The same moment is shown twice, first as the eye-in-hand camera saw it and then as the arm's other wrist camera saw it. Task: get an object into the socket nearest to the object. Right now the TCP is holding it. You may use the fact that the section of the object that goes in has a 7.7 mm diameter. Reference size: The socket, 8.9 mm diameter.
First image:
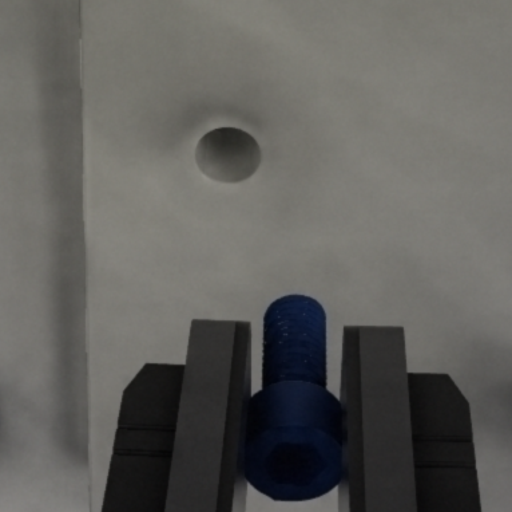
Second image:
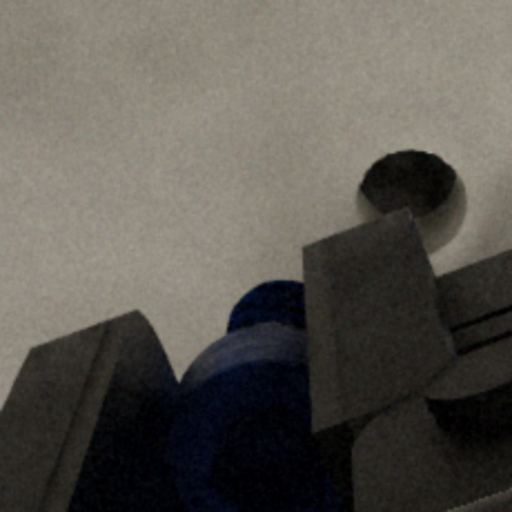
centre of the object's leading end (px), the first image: (294, 317)
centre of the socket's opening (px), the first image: (227, 156)
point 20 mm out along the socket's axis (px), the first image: (222, 239)
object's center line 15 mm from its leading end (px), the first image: (294, 397)
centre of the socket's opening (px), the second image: (411, 203)
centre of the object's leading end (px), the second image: (284, 331)
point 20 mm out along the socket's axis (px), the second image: (420, 266)
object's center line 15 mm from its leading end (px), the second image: (276, 400)
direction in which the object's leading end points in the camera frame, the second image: [0.04, -0.20, 0.98]
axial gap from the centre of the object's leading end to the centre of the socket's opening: 33 mm
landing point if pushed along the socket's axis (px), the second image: (294, 216)
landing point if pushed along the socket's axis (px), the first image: (295, 172)
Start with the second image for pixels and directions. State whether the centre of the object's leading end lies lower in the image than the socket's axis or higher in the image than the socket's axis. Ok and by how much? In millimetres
lower, 1 mm
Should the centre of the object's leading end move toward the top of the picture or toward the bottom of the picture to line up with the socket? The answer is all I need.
up
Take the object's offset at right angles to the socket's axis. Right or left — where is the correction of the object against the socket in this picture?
Right
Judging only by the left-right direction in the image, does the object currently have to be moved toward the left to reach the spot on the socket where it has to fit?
No
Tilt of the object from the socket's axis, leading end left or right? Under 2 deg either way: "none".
none
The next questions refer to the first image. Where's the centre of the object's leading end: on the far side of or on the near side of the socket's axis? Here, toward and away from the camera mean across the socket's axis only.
far side
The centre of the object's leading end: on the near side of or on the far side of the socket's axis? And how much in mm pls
far side, 2 mm
